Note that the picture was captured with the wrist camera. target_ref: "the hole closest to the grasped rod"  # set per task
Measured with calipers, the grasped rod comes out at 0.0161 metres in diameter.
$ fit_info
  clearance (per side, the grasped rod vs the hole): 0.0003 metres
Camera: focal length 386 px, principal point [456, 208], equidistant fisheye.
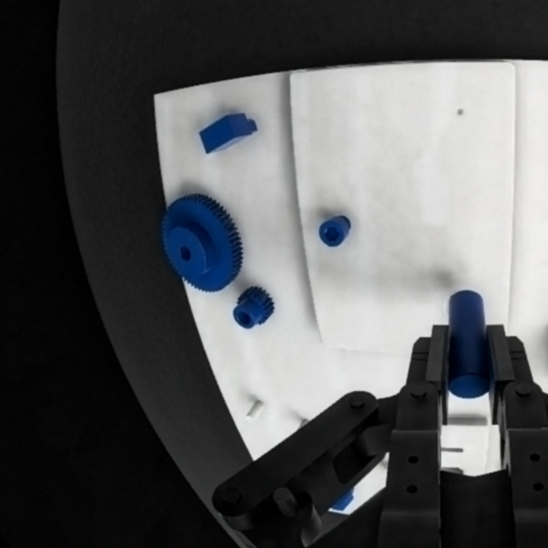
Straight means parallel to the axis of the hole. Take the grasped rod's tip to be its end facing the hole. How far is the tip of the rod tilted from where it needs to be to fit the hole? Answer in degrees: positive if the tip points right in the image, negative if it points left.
-4°

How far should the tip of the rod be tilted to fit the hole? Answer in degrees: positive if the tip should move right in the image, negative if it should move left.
+4°

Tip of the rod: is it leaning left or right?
Left.

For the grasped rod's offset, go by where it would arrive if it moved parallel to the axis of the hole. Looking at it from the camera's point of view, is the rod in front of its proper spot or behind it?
front

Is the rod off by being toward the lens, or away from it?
Toward the lens, 10.8 mm.

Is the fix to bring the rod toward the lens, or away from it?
Away from the lens, 10.8 mm.

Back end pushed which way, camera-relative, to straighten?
Toward the camera.

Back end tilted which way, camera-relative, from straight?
Away from the camera.

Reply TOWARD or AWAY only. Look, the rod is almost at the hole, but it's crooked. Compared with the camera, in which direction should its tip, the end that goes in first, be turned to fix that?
AWAY

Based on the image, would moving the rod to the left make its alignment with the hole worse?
No

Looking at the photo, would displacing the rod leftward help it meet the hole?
Yes

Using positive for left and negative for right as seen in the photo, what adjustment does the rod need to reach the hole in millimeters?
+2.0 mm
